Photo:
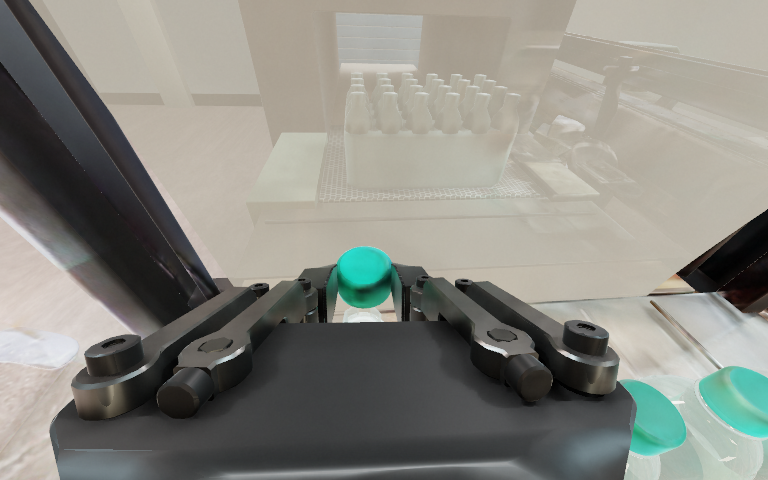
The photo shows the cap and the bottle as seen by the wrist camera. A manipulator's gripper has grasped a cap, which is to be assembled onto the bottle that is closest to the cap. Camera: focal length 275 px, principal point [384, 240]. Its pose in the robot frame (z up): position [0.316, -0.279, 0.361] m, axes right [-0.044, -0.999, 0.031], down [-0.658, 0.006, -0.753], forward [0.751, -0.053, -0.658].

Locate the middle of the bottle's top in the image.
[362, 319]
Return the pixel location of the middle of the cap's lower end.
[364, 285]
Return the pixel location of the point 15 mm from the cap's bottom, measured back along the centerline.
[364, 268]
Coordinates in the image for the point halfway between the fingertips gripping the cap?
[364, 267]
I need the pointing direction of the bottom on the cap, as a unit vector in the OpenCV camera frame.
[-0.04, 0.73, 0.68]
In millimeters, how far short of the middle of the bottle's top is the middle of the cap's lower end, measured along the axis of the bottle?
29.4 mm
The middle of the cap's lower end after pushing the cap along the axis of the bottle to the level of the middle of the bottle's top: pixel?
[365, 315]
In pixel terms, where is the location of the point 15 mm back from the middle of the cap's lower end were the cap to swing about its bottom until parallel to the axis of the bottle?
[364, 267]
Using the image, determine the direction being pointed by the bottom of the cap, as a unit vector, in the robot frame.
[0.03, 0.01, -1.00]
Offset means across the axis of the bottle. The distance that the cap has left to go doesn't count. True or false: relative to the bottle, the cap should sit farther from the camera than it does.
False
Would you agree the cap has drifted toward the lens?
No
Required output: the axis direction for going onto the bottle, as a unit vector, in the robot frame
[0.00, 0.00, -1.00]
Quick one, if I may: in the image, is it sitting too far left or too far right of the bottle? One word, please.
right
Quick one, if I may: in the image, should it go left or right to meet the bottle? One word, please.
left
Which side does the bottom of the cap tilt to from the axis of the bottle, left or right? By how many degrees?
0 degrees
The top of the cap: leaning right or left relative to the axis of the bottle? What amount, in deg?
0 degrees
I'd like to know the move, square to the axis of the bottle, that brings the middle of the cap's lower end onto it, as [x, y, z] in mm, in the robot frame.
[-2.8, 2.1, 0.0]
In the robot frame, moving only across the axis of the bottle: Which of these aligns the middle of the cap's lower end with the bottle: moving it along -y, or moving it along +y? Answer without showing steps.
+y
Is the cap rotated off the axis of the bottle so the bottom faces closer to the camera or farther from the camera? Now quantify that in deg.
Farther, 2 degrees
